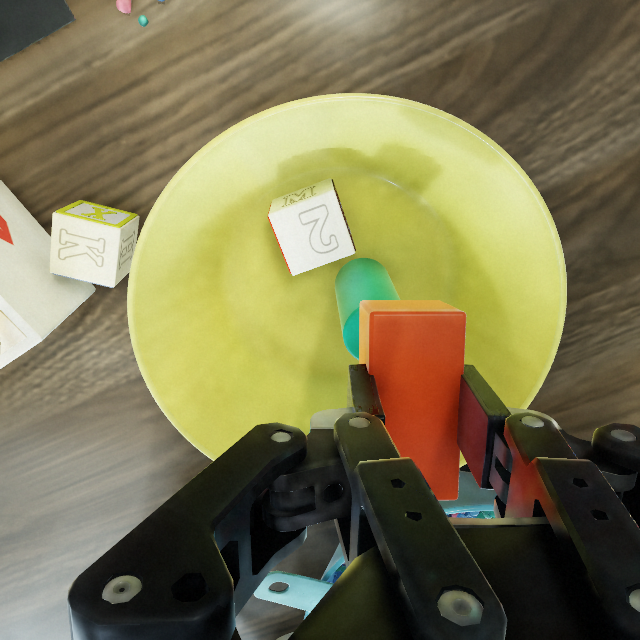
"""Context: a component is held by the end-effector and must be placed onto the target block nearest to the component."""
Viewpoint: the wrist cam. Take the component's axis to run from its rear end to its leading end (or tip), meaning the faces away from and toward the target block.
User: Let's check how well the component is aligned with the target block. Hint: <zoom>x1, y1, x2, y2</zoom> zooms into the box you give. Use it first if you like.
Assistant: <zoom>240, 260, 520, 540</zoom>
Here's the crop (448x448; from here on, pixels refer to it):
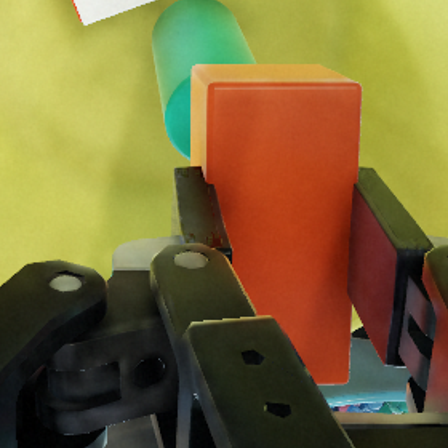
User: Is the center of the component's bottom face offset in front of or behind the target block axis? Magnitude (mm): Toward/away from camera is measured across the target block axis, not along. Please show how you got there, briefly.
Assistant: Leading end at (253, 196), target block at (220, 119)
Gap along the axis ≈ 31.3 mm
Pushed straight on, it lands at (233, 135)
Its miss has a component of 19.1 px away from the viewer
Scale that way ≈ 3.48 px/mm
Offset = 19.1 / 3.48 = 5.5 mm
Answer: behind, 5.5 mm
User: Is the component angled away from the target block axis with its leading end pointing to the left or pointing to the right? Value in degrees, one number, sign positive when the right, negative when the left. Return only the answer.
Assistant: -4
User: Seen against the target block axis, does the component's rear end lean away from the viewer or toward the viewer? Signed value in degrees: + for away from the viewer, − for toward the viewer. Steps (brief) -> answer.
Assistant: If it were straight, the component would be seen about 32° from end-on
It's seen about 18° from end-on
Its rear end leans 32 - 18 = 14° toward the viewer, so its leading end points away from the viewer
Answer: -14
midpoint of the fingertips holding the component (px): (267, 214)
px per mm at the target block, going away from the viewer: 3.5
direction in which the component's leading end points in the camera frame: [-0.02, -0.15, 0.99]
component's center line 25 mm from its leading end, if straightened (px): (274, 260)
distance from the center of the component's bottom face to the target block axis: 5.8 mm
